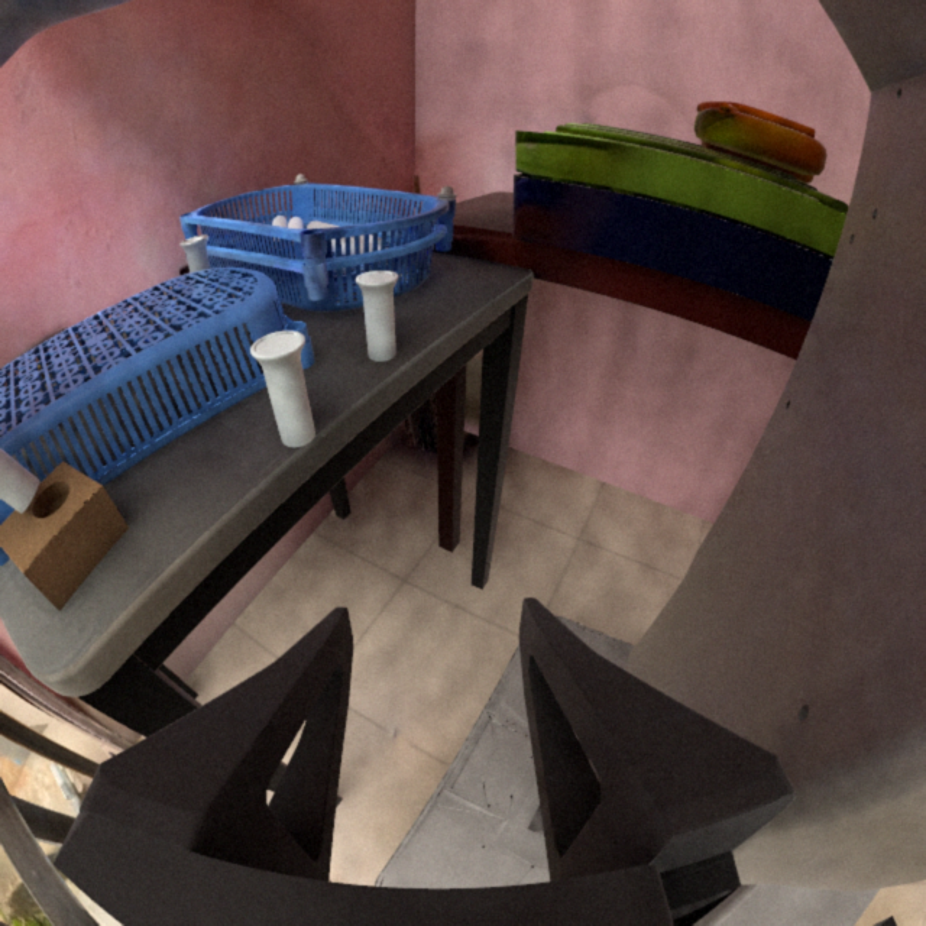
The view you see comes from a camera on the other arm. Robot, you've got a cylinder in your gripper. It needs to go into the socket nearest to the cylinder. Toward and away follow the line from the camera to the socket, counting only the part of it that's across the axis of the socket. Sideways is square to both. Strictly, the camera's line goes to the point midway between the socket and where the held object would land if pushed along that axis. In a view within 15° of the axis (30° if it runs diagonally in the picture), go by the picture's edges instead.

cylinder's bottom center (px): [30, 496]
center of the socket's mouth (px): [50, 499]
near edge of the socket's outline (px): [58, 509]
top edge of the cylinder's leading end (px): [39, 479]
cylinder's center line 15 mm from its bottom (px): [10, 481]
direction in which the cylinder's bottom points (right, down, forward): [0.34, 0.56, 0.75]
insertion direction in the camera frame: [-0.03, 0.74, 0.67]
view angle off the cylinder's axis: 79 degrees
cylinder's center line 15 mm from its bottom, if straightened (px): [16, 476]
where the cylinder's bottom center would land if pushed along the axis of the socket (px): [35, 504]
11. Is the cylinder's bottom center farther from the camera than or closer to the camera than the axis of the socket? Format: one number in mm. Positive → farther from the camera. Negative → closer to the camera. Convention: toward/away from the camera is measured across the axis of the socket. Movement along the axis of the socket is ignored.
8
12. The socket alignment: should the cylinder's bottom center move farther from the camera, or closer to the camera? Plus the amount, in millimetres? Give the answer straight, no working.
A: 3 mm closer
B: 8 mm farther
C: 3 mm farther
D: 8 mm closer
D
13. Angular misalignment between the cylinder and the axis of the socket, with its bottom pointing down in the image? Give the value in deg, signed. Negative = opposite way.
-19
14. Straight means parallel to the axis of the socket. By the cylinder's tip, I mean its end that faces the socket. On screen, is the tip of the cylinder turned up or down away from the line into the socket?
up
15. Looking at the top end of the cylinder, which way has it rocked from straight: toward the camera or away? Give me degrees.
Away from the camera, 15°
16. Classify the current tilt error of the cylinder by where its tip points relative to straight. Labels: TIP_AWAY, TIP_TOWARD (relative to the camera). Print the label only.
TIP_TOWARD
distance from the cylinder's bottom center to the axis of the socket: 12 mm
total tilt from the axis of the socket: 24 degrees
